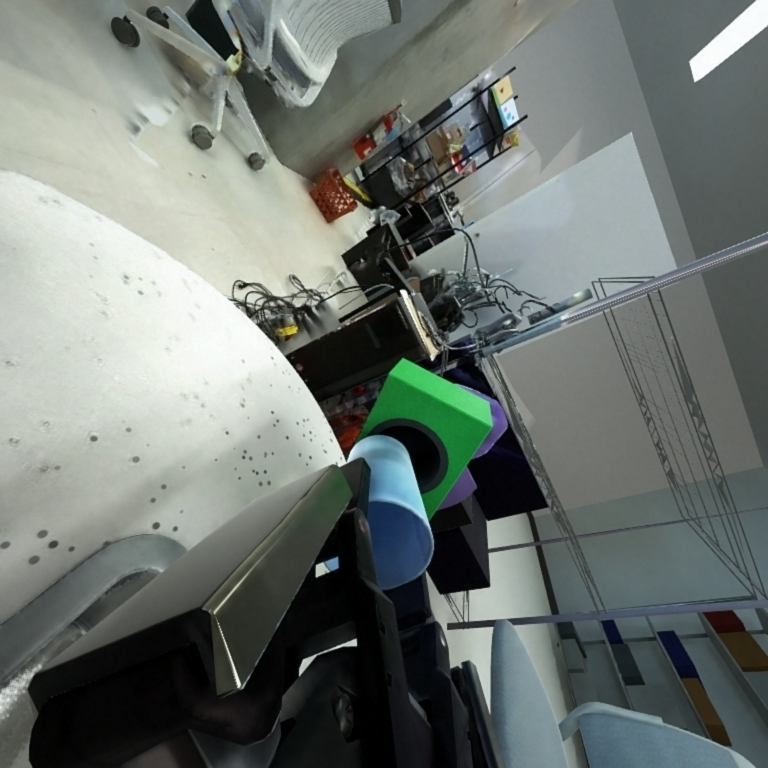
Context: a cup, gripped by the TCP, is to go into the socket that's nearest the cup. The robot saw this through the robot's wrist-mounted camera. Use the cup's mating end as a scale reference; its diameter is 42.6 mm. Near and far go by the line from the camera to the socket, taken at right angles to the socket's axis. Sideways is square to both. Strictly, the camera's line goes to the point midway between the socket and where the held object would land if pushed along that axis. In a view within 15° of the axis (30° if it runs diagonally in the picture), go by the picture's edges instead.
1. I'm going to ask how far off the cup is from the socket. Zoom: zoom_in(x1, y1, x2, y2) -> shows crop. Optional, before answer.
zoom_in(260, 360, 500, 600)
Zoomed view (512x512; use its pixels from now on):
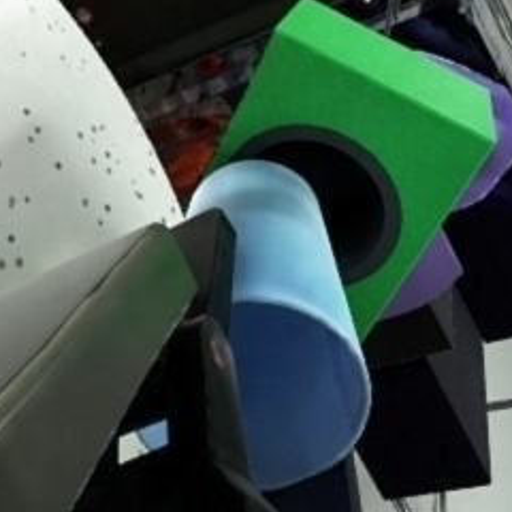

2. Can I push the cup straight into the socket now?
No. Swing the cup's back end 14° left and 6° to the far side, pivoting on its leading end. Move the cup 13 mm right and 7 mm to the near side. Then guide it straight in.
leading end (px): (254, 217)
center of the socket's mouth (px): (307, 209)
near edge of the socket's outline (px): (336, 148)
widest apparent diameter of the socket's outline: 154 px
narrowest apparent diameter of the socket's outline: 130 px
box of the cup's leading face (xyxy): [189, 158, 320, 273]
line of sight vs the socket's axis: 33°
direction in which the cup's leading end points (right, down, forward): [0.01, -0.30, 0.95]
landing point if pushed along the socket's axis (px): (259, 208)
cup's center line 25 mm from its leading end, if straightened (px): (227, 269)
